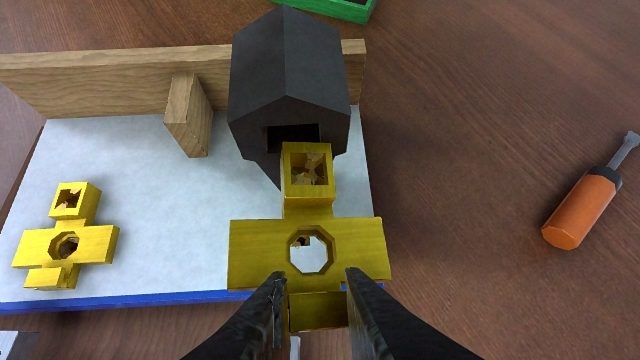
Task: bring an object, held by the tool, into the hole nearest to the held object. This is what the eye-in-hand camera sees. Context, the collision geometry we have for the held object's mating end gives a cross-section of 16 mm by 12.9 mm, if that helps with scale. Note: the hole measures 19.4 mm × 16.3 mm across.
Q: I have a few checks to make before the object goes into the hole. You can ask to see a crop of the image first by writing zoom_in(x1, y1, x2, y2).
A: zoom_in(160, 90, 400, 330)
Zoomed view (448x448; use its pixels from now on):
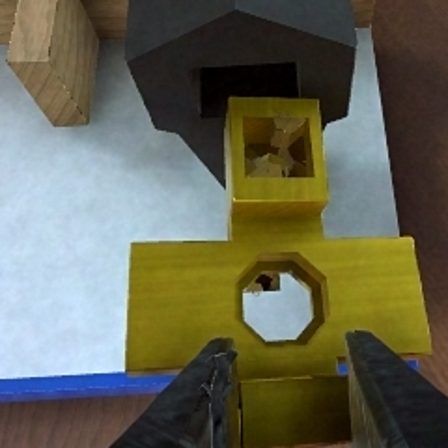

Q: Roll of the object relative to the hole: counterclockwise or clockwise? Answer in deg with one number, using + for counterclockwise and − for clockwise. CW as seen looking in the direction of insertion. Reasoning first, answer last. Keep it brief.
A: Across its leading end, its midline runs from (226, 115) to (311, 117)
Matched to the hole, that would run from (226, 119) to (312, 113)
So it's rolled about 10° clockwise
Answer: -10

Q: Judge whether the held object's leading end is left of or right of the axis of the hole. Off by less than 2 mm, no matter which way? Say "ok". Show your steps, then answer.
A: Leading end at (269, 116), hole at (247, 92)
Gap along the axis ≈ 3.3 mm
Pushed straight in, it lands at (268, 101)
Its miss has a component of 20.9 px right
Scale that way ≈ 5.4 px/mm
Offset = 20.9 / 5.4 = 3.9 mm
Answer: right

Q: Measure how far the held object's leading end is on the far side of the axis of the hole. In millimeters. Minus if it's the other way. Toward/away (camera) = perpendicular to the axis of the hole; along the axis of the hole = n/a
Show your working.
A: Leading end at (269, 116), hole at (247, 92)
Gap along the axis ≈ 3.3 mm
Pushed straight in, it lands at (268, 101)
Its miss has a component of 9.9 px farther from the camera
Scale that way ≈ 3.02 px/mm
Offset = 9.9 / 3.02 = 3.3 mm
Answer: 3.3

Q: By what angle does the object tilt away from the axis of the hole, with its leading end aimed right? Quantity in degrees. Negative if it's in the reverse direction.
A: -1

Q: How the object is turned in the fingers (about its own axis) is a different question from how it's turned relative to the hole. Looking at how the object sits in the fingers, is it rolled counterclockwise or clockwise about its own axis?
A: clockwise

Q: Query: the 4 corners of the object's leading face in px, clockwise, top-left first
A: (228, 95), (318, 98), (305, 134), (224, 133)

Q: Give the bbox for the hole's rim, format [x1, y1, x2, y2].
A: [186, 61, 300, 119]

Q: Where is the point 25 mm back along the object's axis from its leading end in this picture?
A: (278, 244)

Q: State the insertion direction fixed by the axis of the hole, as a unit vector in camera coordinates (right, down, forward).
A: [-0.07, -0.89, 0.45]

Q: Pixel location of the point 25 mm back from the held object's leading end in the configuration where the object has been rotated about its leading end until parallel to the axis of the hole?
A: (277, 243)

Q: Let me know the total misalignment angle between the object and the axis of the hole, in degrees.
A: 1
